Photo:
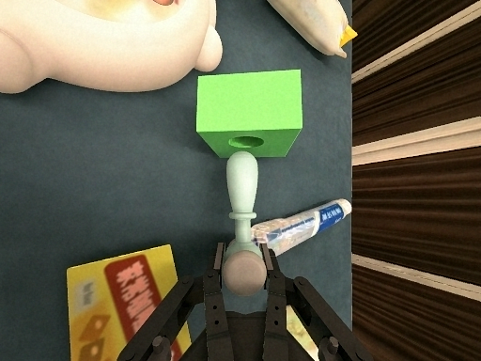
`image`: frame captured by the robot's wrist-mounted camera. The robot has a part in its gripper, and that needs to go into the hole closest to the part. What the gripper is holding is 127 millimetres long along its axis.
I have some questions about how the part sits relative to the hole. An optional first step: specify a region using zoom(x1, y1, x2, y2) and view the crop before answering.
zoom(140, 80, 340, 280)
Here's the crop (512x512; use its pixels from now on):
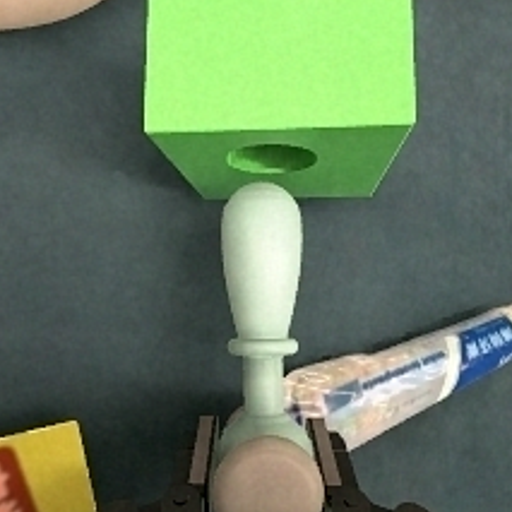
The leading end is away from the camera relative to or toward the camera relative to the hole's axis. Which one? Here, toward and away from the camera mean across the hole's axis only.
Away
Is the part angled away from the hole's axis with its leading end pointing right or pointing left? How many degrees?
Left, 1°
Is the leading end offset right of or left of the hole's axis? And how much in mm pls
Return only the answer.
Left, 4 mm
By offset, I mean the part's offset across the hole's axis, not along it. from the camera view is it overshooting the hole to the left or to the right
to the left
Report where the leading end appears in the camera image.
(261, 183)
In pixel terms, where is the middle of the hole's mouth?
(271, 160)
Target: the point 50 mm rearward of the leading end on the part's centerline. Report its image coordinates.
(262, 305)
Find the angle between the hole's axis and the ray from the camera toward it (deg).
71°
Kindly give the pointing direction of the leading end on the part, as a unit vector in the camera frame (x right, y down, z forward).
[-0.01, -0.99, 0.14]
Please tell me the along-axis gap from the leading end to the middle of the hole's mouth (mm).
2 mm
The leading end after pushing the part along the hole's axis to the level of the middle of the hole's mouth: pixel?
(261, 177)
